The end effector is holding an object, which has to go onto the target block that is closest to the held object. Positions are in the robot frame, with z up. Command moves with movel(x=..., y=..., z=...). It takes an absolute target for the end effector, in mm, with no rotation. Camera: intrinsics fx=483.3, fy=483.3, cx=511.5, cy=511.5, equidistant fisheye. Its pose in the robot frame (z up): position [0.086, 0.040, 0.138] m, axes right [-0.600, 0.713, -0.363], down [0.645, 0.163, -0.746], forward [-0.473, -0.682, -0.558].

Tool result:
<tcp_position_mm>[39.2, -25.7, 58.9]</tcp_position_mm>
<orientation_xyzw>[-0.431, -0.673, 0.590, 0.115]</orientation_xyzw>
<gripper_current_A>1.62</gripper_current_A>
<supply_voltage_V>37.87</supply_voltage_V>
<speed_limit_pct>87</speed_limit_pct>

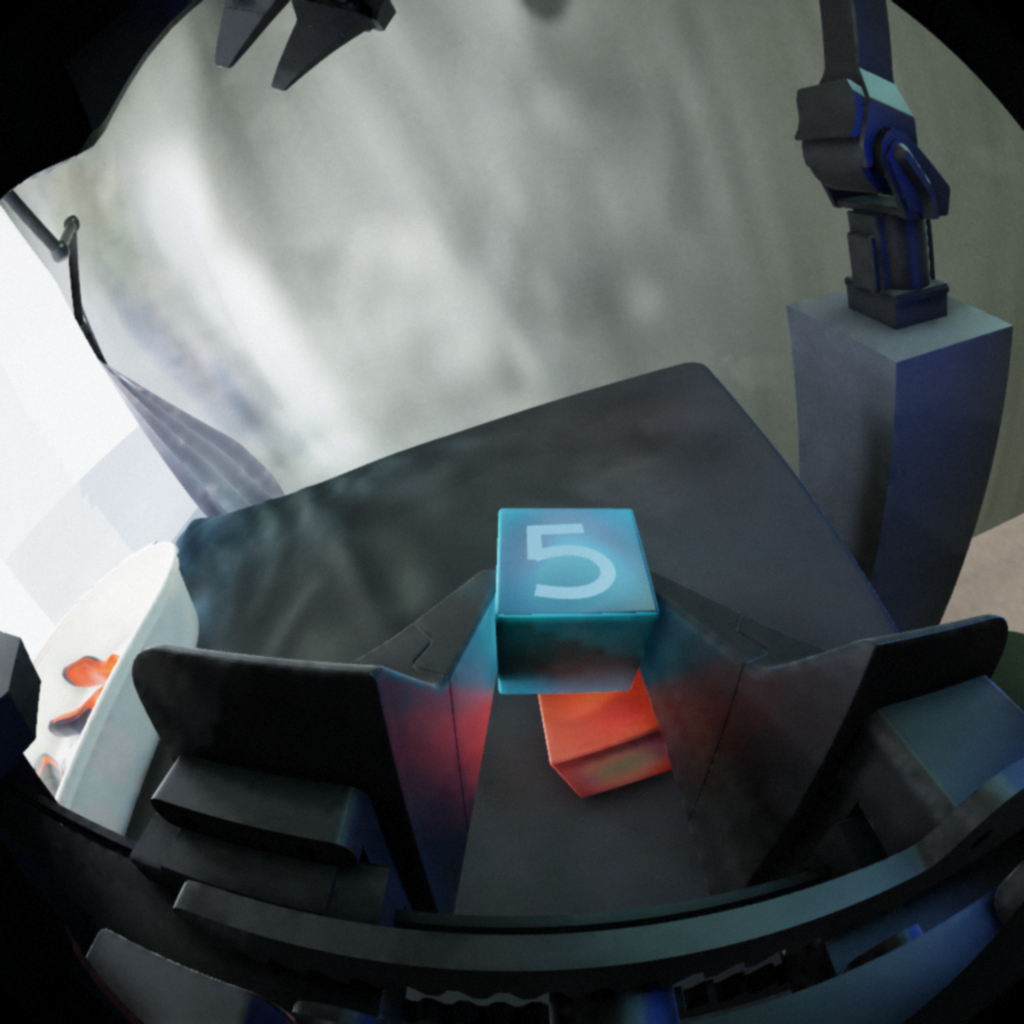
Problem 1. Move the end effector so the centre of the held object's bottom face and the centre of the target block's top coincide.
movel(x=43.1, y=-17.8, z=42.6)
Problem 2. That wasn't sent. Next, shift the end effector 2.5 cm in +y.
movel(x=39.2, y=-0.7, z=58.9)
